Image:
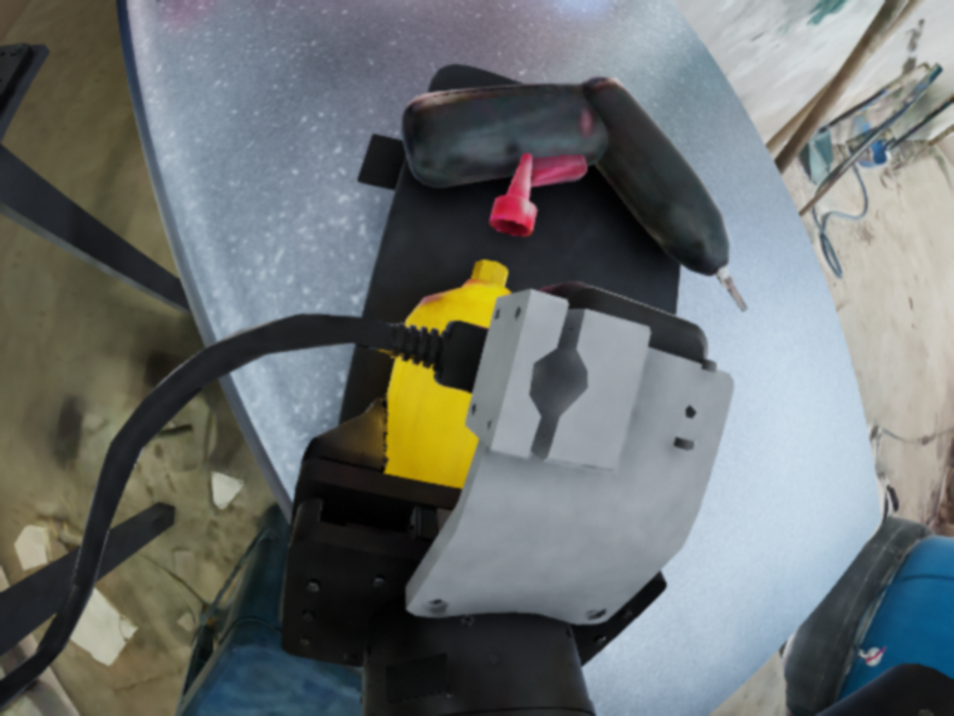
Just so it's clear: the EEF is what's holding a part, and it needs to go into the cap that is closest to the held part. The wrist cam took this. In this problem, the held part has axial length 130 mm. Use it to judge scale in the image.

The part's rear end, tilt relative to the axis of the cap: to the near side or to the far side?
near side
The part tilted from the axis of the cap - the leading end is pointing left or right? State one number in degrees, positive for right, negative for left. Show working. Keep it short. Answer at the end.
Leading end at (491, 267)
50 mm back along its center line: (464, 375)
If it were straight, that would be at (462, 376)
The difference has a component of 1.2 px right
At about 2.35 px/mm, that's 1.2 / 2.35 = 0.5 mm
Its rear end leans asin(0.5 / 50) = 1° that way, so its leading end points left
Answer: -1
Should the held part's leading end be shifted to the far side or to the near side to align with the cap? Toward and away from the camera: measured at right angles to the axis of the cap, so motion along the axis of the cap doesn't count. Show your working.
Leading end at (491, 267), cap at (510, 227)
Gap along the axis ≈ 19.3 mm
Pushed straight in, it lands at (502, 228)
Its miss has a component of 3.1 px to the far side
Scale that way ≈ 0.74 px/mm
Offset = 3.1 / 0.74 = 4.2 mm
Answer: near side
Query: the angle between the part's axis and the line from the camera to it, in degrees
67
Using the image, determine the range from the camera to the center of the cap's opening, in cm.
21.1 cm
